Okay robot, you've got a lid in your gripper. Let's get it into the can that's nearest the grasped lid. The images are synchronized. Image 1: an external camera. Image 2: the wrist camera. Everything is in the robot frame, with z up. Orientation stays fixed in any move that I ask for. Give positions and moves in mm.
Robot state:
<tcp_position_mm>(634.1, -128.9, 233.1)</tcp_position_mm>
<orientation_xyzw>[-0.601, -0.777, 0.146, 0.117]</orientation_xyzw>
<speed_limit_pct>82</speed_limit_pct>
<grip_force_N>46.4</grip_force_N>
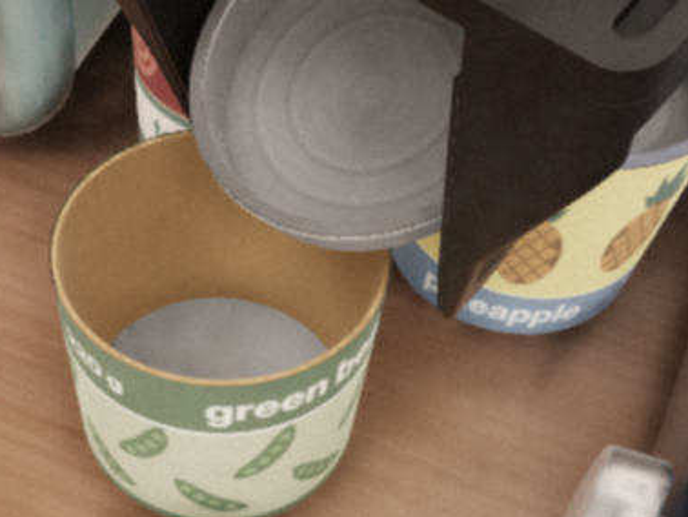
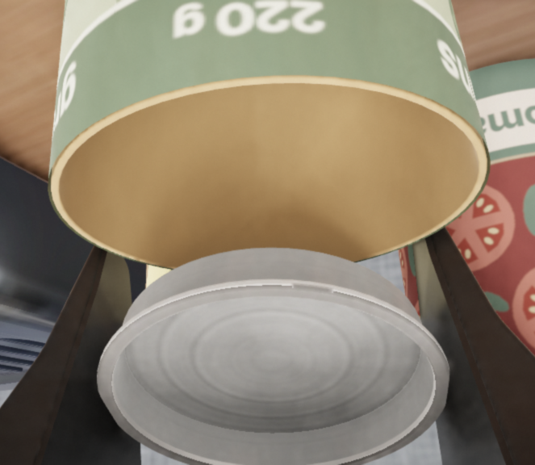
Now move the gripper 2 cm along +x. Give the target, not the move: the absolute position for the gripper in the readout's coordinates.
(654.1, -128.9, 233.1)
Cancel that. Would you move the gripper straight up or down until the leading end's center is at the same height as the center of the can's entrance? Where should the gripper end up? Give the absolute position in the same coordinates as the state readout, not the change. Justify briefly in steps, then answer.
Now at (634.1, -128.9, 233.1)
Move by (0.0, 0.0, -14.9)
x: 634.1 + 0.0 = 634.1
y: -128.9 + 0.0 = -128.9
z: 233.1 - 14.9 = 218.2
Answer: (634.1, -128.9, 218.2)
